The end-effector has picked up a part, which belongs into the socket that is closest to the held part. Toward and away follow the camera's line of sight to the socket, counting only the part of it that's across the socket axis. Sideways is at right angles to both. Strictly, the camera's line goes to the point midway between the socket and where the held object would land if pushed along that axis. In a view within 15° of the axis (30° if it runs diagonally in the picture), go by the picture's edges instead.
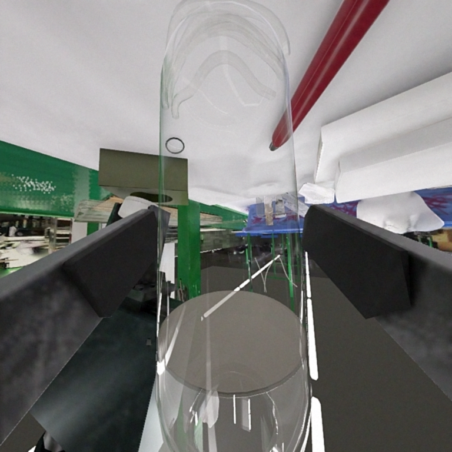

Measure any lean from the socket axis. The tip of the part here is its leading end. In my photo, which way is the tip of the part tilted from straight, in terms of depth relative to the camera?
Away from the camera

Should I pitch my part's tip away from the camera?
No.

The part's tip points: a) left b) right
b

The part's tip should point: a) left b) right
a

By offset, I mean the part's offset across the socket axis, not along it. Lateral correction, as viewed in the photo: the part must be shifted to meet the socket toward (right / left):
Right
